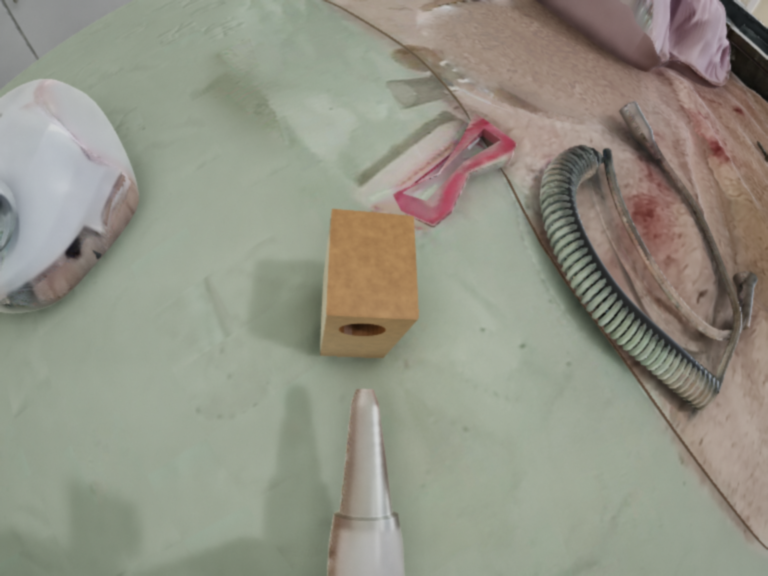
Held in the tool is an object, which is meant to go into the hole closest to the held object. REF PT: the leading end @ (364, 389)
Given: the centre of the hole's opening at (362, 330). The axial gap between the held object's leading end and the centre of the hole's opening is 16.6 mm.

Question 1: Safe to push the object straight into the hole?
No. Move the object 1 mm left and 3 mm towards the camera. Then guide it straight in.
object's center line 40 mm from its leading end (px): (365, 530)
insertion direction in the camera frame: [-0.01, -0.93, 0.38]
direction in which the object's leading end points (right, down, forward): [-0.01, -0.93, 0.37]
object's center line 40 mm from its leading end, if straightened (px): (365, 530)
